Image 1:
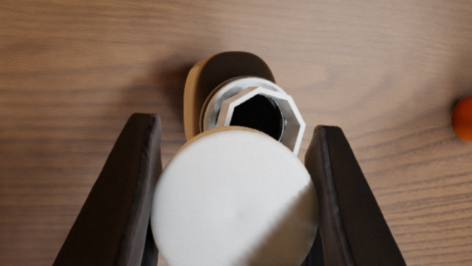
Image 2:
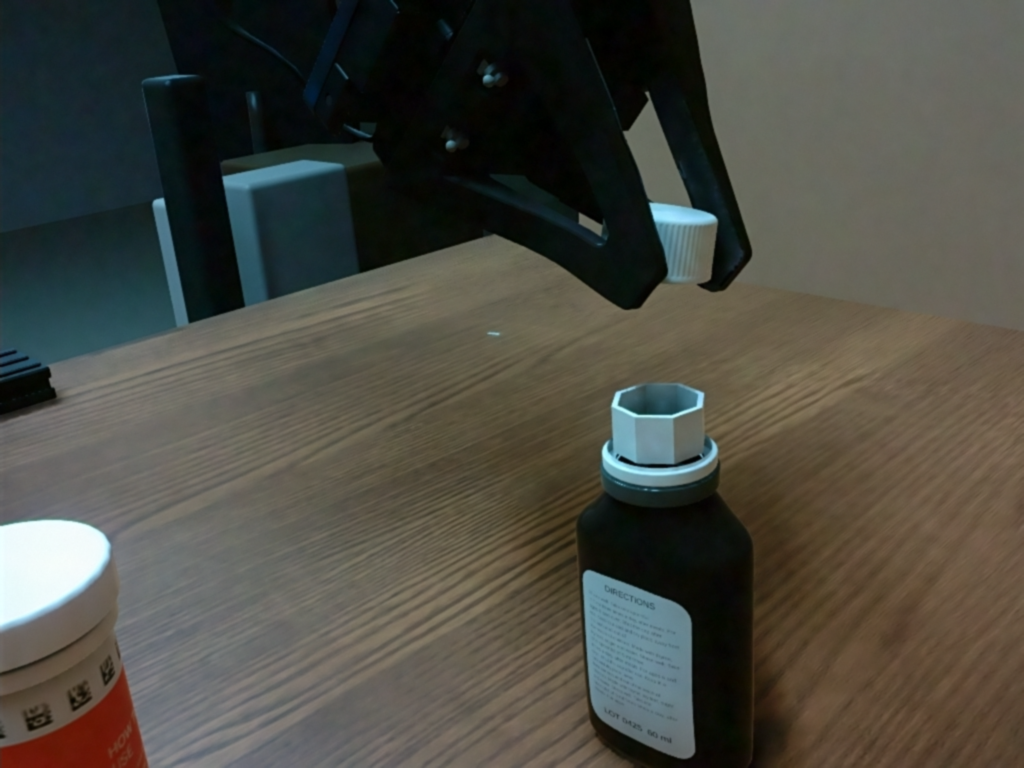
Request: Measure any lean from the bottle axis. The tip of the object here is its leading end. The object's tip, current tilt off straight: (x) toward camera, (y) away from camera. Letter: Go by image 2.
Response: x

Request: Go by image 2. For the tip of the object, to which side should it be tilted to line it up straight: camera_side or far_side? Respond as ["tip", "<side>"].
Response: ["tip", "far_side"]

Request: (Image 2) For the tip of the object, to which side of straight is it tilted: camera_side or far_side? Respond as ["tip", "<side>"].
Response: ["tip", "camera_side"]

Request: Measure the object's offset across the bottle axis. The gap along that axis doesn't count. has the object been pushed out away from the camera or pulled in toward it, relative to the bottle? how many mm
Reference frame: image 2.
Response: pushed out away from the camera, 17.8 mm

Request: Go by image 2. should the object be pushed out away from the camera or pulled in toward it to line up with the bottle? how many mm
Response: pulled in toward the camera, 17.8 mm

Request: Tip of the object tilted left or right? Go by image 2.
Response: Left

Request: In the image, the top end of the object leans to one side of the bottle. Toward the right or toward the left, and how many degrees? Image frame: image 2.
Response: Toward the right, 9°

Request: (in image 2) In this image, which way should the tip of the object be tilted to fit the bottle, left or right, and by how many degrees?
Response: Right, 9 degrees
